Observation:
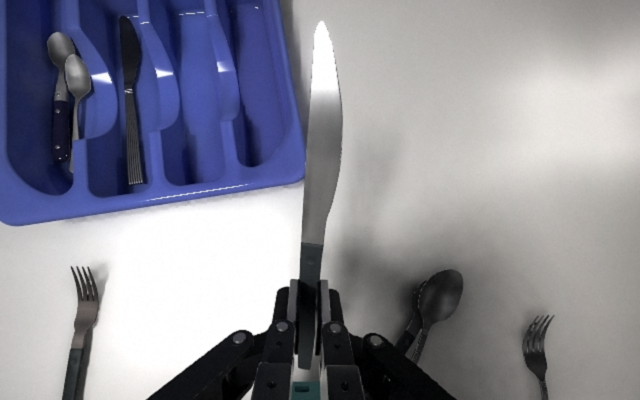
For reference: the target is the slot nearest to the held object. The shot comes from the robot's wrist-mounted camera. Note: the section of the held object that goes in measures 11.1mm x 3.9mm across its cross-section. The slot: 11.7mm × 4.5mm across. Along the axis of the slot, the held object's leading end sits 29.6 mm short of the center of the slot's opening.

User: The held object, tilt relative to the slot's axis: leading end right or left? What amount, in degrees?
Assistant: 0°
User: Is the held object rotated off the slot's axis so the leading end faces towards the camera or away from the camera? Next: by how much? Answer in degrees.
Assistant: towards, 2°
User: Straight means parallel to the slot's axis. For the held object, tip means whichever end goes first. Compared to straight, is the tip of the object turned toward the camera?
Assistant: Yes
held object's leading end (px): x=304, y=368
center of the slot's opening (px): x=302, y=389
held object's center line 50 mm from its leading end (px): x=307, y=320
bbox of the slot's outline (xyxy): [294, 386, 309, 392]
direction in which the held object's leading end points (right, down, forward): [-0.07, 0.91, 0.40]
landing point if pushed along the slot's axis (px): x=302, y=390
